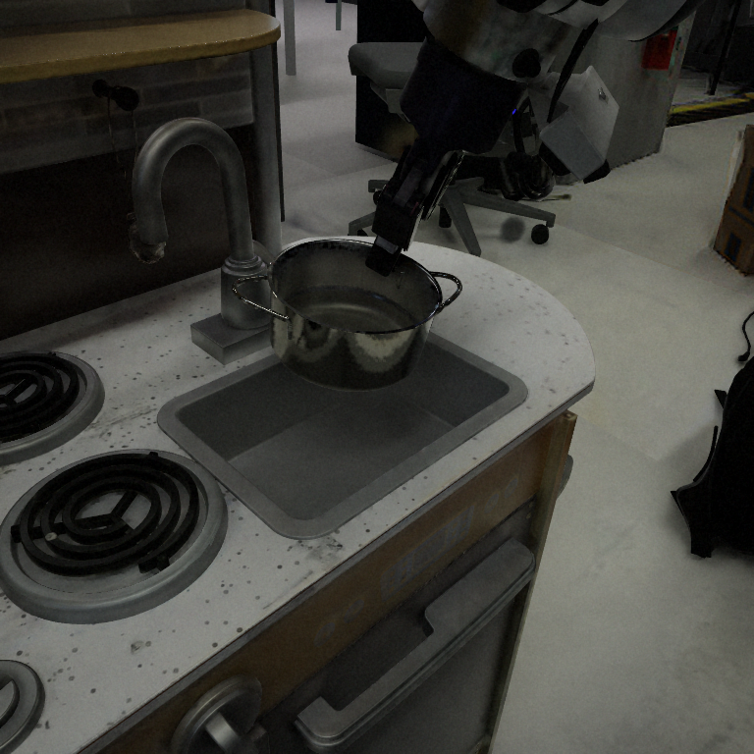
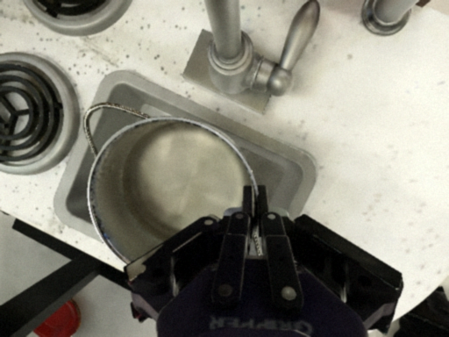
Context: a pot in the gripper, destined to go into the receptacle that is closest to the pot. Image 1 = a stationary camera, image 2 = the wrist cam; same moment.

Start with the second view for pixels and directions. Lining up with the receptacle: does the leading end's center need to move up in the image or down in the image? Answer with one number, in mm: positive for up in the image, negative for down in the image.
-12.3
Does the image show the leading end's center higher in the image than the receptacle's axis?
Yes
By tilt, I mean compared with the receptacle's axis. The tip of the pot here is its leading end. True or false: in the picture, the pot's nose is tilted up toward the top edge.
True
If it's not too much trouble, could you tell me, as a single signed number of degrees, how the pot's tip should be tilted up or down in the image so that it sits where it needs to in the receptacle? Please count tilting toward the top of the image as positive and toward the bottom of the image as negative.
-8°
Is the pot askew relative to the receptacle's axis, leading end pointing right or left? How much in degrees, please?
1° right
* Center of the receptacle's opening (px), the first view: (350, 399)
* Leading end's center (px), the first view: (344, 348)
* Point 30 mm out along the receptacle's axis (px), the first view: (350, 367)
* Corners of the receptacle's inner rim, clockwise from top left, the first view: (169, 412), (381, 315), (517, 387), (302, 526)
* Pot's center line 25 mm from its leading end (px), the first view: (349, 322)
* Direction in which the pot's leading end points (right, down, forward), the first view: [-0.16, 0.77, 0.62]
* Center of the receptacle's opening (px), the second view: (180, 190)
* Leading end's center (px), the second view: (190, 182)
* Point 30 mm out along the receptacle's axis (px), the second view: (172, 194)
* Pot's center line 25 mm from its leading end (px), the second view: (183, 190)
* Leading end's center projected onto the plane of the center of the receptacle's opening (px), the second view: (196, 178)
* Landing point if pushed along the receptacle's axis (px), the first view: (344, 383)
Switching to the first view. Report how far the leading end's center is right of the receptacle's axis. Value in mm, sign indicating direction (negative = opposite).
-4.6
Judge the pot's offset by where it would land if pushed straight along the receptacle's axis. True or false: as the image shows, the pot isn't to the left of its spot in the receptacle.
False
